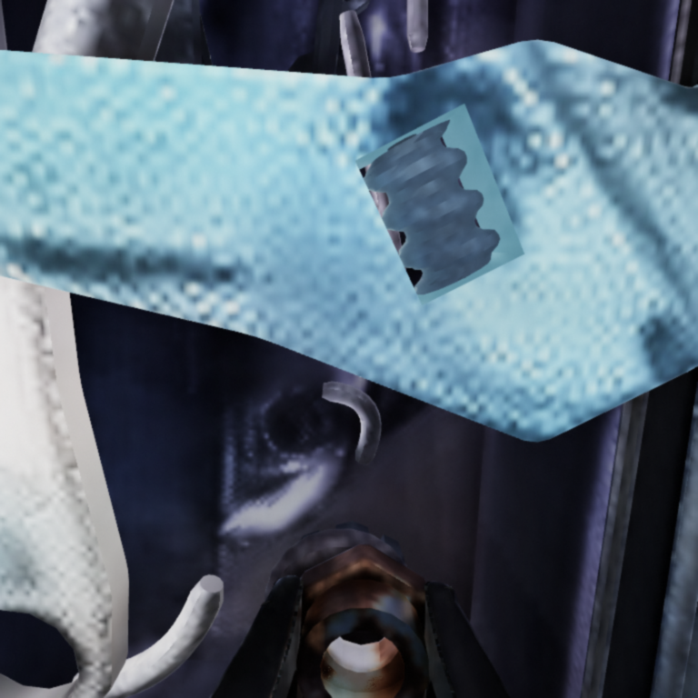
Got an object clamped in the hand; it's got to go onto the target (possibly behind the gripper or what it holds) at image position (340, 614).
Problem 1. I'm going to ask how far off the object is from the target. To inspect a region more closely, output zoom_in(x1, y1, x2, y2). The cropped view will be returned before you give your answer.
zoom_in(230, 378, 550, 698)
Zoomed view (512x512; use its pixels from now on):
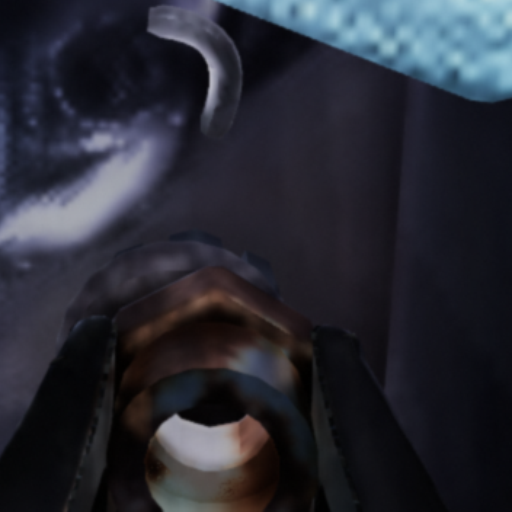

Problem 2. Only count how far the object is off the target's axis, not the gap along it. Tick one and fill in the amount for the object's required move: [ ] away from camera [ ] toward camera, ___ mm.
Away from camera, 4 mm

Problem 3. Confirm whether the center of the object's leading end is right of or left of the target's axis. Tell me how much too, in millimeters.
5 mm right

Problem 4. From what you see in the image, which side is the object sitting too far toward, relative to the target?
The right

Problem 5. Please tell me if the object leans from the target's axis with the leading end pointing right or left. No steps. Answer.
right

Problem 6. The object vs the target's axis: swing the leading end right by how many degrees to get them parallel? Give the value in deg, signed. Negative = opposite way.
-3

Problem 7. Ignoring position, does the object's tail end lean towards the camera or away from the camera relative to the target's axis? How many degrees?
7 degrees towards

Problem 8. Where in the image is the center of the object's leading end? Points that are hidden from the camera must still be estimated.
(211, 368)

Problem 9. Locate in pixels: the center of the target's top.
(176, 377)

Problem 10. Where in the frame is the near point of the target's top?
(171, 272)

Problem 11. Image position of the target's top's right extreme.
(294, 371)

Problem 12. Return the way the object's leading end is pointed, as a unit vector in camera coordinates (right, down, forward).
[0.03, -0.09, 1.00]

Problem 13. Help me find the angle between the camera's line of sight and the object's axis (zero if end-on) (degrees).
34

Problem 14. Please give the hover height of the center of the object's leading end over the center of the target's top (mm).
3

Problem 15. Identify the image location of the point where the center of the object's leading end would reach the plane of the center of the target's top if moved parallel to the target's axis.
(210, 351)

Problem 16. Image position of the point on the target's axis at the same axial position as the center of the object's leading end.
(176, 395)

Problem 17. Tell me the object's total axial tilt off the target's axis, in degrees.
8
